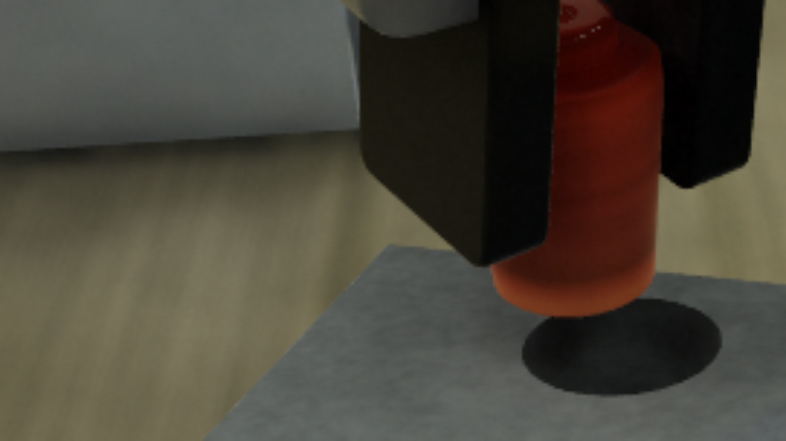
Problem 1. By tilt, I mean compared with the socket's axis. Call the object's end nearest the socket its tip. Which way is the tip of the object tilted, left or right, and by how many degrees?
Left, 2 degrees

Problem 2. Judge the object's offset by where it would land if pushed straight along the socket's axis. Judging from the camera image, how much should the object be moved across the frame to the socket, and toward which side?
3.8 mm toward the right

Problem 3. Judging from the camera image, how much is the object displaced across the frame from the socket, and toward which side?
3.8 mm toward the left

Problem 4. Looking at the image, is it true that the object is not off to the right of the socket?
Yes

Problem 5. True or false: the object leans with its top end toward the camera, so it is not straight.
True

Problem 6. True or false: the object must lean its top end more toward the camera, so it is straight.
False

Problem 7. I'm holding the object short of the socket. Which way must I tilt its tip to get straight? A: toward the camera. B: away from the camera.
A

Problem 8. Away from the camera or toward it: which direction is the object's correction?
Toward the camera.
